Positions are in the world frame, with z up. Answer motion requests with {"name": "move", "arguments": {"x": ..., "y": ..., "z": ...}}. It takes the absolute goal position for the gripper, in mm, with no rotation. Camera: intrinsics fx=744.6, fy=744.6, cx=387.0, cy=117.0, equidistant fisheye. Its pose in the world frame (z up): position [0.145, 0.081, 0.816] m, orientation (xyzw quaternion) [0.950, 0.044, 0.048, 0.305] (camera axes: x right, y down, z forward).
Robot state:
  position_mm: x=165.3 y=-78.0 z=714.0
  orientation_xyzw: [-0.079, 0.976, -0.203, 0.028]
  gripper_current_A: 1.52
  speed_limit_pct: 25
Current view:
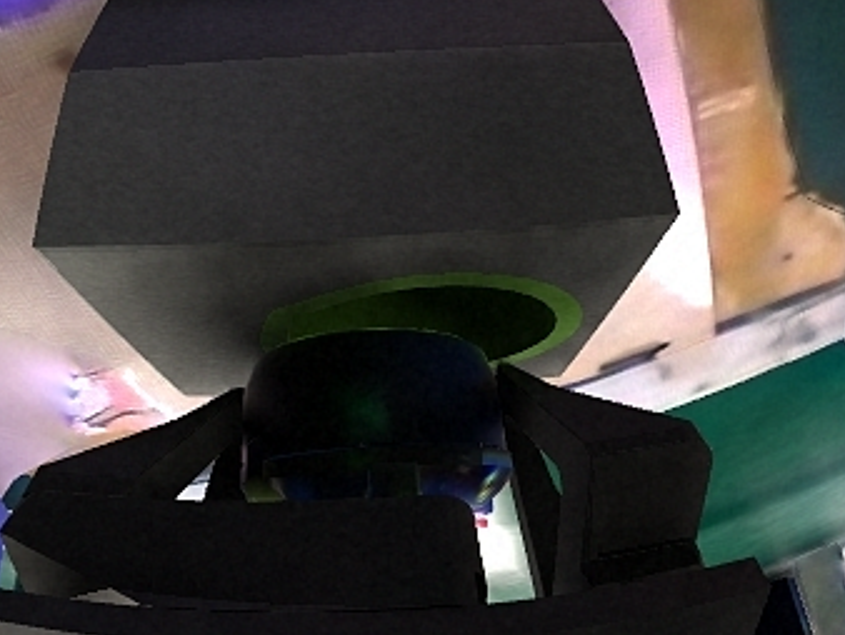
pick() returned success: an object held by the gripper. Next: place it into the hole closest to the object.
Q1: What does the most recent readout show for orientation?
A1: [-0.079, 0.976, -0.203, 0.028]

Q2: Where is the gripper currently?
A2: x=165.3 y=-78.0 z=714.0
